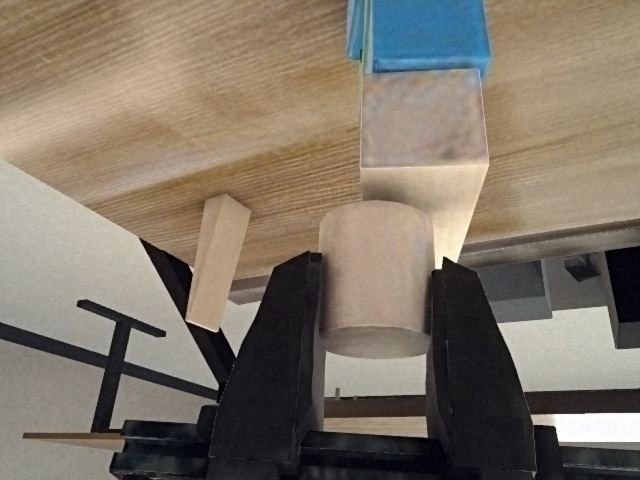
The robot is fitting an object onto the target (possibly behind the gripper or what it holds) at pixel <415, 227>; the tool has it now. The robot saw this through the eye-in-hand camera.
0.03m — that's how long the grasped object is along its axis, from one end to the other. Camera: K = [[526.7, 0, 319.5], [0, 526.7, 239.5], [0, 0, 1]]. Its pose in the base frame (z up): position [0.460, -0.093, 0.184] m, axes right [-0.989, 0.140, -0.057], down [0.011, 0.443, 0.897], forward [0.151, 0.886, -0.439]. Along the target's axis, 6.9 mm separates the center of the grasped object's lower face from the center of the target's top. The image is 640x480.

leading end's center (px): (375,228)
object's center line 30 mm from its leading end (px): (375,344)
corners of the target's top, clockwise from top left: (358,166), (490,165), (455,270), (364,269)
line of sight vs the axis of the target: 62 deg
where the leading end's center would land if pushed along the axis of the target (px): (376,204)
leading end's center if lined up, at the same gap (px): (415,250)
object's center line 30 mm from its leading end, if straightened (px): (374,344)

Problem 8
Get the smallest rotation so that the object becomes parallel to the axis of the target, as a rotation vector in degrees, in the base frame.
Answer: [0, 0, 0]

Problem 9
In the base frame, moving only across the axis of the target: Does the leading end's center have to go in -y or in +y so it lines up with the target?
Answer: +y

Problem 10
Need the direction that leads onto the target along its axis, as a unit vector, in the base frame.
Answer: [0.00, 0.00, -1.00]

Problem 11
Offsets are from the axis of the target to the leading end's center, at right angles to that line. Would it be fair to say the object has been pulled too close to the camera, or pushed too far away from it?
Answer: pulled

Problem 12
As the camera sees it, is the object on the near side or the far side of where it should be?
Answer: the near side

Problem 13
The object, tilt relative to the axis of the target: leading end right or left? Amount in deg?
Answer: 0 deg
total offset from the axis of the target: 16.7 mm
